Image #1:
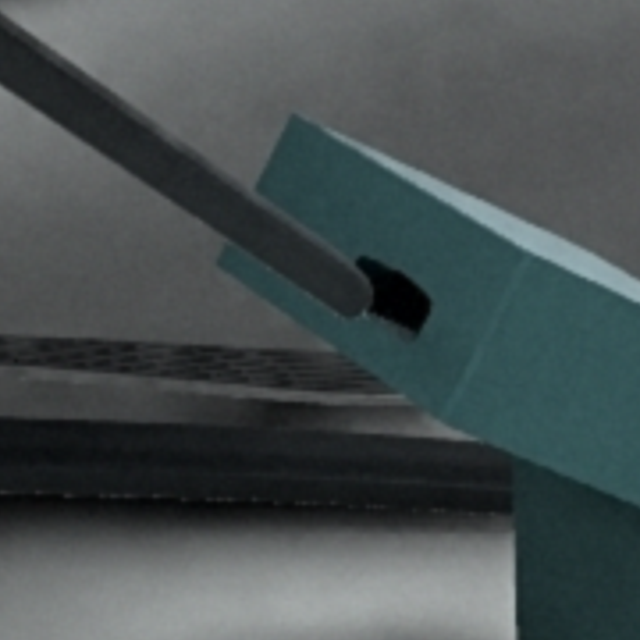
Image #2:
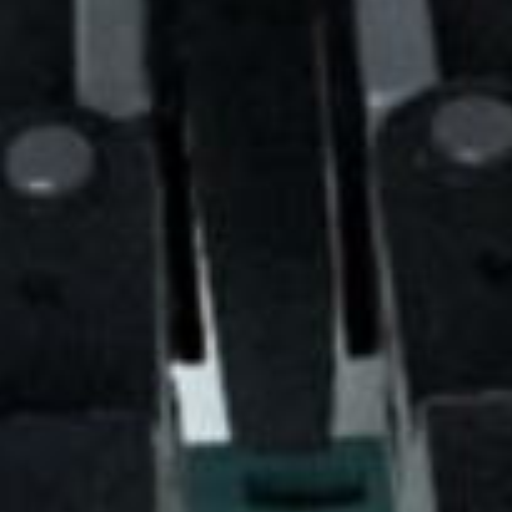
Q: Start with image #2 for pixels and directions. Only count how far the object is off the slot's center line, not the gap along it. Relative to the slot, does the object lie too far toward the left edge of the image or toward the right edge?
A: It lies too far toward the left edge.

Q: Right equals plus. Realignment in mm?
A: 2 mm

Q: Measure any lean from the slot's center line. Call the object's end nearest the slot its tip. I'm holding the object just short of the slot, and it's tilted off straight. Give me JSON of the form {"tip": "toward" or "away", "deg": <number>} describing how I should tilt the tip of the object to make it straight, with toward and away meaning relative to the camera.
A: {"tip": "toward", "deg": 9}

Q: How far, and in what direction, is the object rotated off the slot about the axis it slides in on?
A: 5 degrees clockwise
